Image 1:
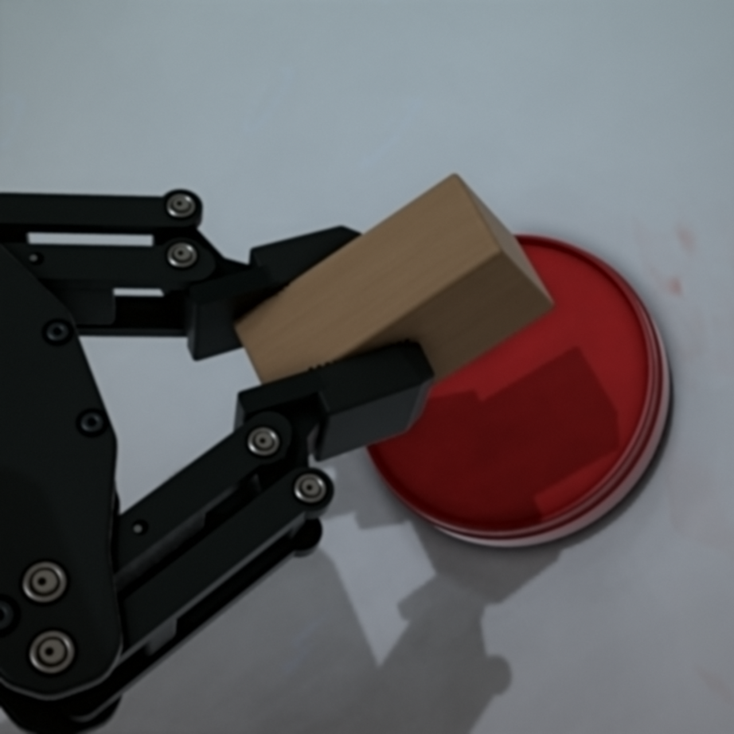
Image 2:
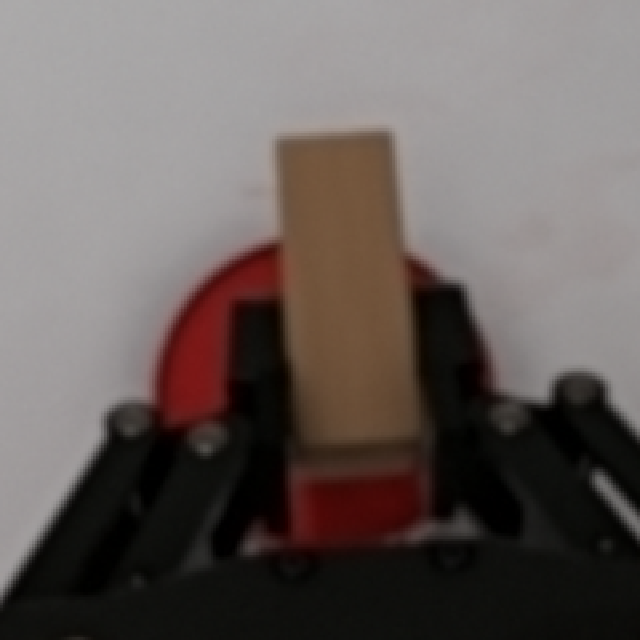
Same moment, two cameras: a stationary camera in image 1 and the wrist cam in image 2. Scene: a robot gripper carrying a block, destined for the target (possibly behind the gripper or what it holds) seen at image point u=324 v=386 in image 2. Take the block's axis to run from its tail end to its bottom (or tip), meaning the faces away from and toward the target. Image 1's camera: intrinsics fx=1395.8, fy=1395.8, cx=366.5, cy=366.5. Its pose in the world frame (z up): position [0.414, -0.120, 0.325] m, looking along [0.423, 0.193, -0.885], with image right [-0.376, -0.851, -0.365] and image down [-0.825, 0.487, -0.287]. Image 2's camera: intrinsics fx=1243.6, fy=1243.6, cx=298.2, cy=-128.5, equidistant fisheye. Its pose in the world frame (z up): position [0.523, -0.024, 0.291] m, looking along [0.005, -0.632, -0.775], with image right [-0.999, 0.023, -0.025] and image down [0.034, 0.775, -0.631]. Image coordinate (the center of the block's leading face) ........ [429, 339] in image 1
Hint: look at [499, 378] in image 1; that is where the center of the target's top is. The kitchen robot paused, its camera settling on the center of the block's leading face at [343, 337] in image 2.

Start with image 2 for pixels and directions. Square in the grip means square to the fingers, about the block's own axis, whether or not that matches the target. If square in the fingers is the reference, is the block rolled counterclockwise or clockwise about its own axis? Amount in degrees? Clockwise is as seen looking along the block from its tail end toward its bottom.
Counterclockwise, 1 degree

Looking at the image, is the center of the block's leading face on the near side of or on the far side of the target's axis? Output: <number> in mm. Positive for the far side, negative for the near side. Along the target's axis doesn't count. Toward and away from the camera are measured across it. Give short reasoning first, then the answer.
Image 2: bottom at [343, 337], target at [324, 386]
Image 1: bottom at [429, 339], target at [499, 378]
Let g be the gap along the axis, d the offset away from image 2's camera, and s the offset to the right in image 2
s ≈ 3.3 mm
In image 2 it looks 7.7 mm out along the axis: 0.27 g + 0.96 d - 0.03 s = 7.7
In image 1 it looks 13.7 mm out along the axis: 0.4 g - 0.3 d - 0.87 s = 13.7
Solving: g = 39.2 mm, d = -2.9 mm
Answer: -2.9

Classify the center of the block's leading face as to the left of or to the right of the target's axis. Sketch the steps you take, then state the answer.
Bottom at [343, 337], target at [324, 386]
Gap along the axis ≈ 39.7 mm
Pushed straight on, it lands at [342, 401]
Its miss has a component of 17.9 px right
Scale that way ≈ 5.44 px/mm
Offset = 17.9 / 5.44 = 3.3 mm
Answer: Right

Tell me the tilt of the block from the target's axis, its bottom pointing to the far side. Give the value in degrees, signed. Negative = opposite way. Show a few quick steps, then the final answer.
If it were straight, the block would be seen about 18° from end-on
It's seen about 15° from end-on
Its tail end leans 18 - 15 = 3° to the near side, so its bottom points to the far side
Answer: 3

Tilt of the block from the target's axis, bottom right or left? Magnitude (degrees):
0 degrees
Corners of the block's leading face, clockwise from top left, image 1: [308, 368], [513, 233], [558, 308], [345, 444]
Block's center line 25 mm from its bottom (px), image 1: [372, 296]
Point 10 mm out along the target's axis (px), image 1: [485, 364]
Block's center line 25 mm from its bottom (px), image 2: [345, 291]
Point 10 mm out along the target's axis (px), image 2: [323, 371]
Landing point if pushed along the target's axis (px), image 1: [492, 399]
